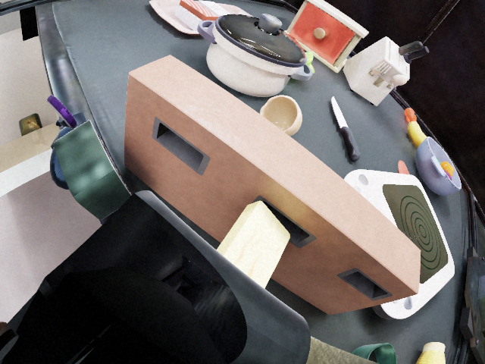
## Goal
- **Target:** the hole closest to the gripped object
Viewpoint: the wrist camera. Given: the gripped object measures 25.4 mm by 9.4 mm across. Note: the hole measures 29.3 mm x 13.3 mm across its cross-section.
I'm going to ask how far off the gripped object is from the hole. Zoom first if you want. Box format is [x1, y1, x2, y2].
[190, 170, 330, 310]
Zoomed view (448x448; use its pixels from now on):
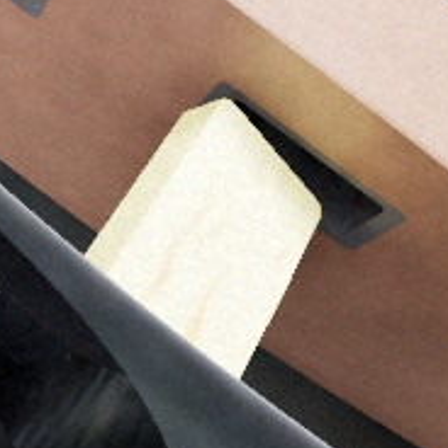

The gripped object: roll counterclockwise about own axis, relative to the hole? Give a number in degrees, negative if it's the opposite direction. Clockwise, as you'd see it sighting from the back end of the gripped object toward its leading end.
-19

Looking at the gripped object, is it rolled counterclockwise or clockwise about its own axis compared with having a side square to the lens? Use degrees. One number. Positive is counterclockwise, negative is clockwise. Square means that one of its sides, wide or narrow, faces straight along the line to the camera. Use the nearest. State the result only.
-31

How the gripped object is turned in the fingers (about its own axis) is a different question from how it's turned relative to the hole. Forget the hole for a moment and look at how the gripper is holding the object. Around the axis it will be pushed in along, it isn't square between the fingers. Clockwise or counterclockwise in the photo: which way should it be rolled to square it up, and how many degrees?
counterclockwise, 11 degrees

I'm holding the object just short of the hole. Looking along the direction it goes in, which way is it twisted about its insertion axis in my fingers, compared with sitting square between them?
Clockwise

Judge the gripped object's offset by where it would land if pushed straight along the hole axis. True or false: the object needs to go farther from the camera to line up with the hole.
True

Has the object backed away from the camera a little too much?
No
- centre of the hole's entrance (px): (291, 172)
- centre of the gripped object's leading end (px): (257, 158)
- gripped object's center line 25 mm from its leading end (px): (181, 287)
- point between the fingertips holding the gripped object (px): (98, 408)
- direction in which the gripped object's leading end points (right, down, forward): [0.47, -0.61, 0.64]
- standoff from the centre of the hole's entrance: 3 mm
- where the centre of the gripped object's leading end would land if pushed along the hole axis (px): (264, 145)
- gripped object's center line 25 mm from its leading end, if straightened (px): (182, 287)
